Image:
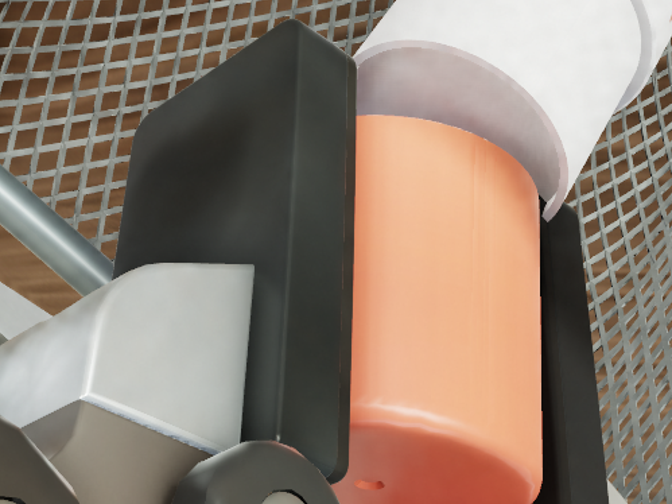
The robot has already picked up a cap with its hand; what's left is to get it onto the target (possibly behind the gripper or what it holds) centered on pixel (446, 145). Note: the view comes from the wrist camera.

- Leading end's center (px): (384,202)
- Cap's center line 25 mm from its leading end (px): (369,475)
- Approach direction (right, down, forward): [0.49, -0.63, 0.61]
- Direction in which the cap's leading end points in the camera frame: [0.09, -0.83, 0.56]
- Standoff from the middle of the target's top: 8 mm
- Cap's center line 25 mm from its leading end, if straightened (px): (240,414)
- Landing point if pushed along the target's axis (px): (421,148)
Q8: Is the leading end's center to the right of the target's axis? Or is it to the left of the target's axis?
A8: Left
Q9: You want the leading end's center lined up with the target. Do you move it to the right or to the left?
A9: Right
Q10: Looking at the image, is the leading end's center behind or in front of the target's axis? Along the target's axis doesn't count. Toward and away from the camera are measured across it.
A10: Behind
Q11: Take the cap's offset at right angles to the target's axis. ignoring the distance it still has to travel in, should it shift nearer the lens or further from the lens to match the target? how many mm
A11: nearer the lens, 2 mm
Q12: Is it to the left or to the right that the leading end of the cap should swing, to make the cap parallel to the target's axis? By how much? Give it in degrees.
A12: Right, 25.9°
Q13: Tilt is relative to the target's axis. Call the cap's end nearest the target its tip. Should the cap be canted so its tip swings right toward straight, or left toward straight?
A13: Right
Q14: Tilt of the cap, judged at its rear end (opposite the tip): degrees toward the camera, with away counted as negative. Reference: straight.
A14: -2.3°
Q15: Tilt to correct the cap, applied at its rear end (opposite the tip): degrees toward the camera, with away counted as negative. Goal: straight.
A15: 2.3°
